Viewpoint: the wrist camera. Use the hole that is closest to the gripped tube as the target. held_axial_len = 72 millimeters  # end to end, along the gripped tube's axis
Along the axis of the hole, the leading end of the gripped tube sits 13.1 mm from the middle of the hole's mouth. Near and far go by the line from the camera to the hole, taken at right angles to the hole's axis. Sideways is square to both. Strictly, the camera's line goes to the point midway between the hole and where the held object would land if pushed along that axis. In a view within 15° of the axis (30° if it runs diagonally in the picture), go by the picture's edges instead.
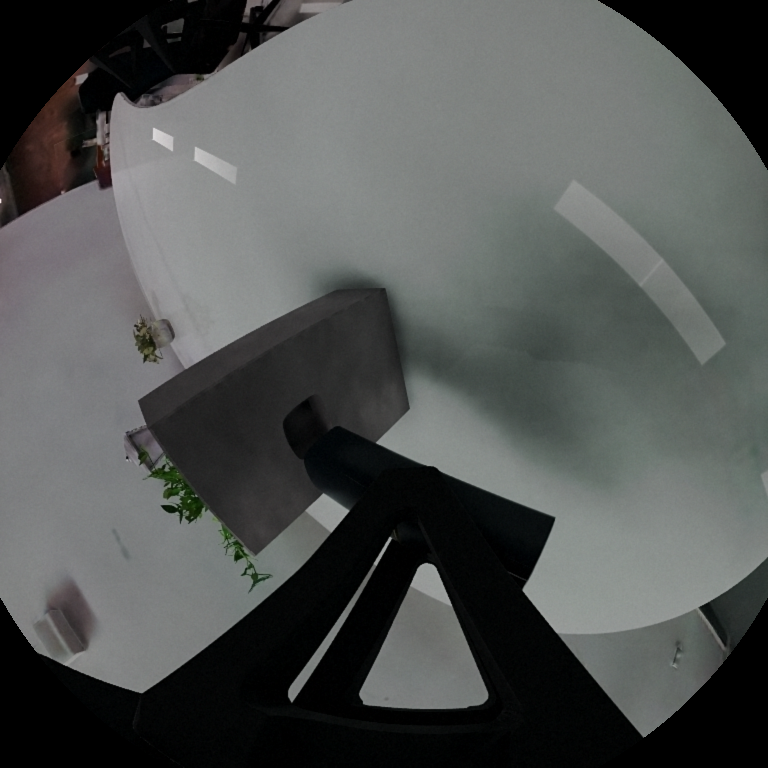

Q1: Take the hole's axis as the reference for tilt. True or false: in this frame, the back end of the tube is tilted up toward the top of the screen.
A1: False

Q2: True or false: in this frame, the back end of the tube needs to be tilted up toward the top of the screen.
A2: True
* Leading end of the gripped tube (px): [328, 460]
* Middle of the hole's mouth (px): [309, 428]
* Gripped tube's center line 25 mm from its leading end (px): [384, 491]
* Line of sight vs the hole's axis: 41°
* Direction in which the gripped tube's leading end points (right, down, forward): [-0.76, -0.23, 0.61]
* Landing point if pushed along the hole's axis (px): [306, 447]
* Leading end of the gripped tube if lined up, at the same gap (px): [332, 439]
